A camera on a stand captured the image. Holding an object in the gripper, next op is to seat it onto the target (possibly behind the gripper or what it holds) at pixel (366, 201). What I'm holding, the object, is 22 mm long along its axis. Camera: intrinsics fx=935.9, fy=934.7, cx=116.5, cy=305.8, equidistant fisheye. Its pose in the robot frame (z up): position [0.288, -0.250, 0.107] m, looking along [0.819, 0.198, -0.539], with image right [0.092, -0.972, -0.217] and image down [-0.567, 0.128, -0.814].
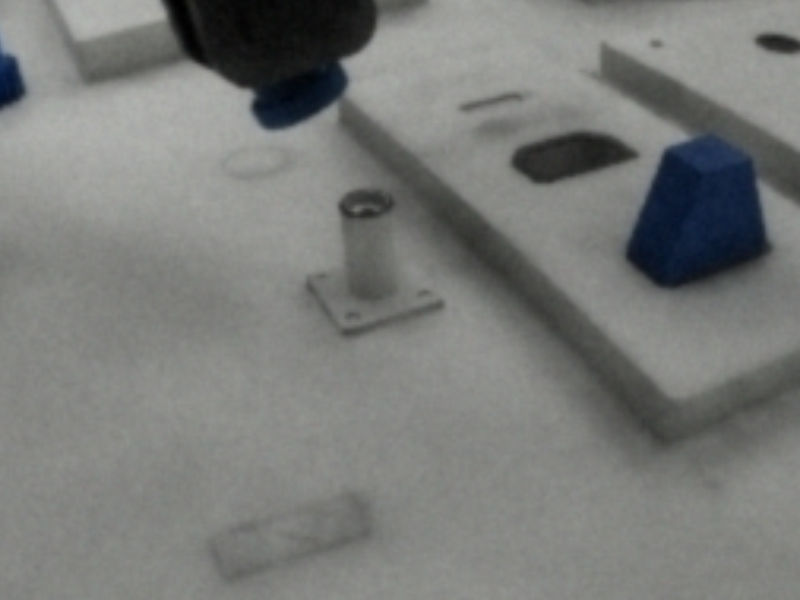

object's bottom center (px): (305, 103)
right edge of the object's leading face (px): (351, 81)
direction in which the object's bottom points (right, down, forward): [0.54, 0.76, 0.37]
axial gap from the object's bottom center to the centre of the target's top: 17.8 mm
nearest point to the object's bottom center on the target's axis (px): (354, 91)
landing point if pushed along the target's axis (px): (320, 213)
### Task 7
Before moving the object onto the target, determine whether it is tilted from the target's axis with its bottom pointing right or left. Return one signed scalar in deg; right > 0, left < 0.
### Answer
21
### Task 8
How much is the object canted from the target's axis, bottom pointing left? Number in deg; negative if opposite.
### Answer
-21
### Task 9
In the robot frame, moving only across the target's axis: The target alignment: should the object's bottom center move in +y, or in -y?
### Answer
-y
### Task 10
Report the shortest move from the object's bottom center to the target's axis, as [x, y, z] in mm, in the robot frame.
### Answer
[1.9, -7.2, 0.0]
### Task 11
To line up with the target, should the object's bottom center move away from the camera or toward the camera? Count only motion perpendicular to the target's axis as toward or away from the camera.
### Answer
away
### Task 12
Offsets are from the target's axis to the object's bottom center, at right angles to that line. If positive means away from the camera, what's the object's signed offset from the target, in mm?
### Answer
-2.4 mm
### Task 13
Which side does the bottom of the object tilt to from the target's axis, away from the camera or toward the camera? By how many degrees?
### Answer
3 degrees toward
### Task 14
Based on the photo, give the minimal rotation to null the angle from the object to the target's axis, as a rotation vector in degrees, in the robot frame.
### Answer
[21, -5, 0]
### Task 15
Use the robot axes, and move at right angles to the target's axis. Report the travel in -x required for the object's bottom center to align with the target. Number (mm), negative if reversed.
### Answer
-1.9
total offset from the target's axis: 7.5 mm
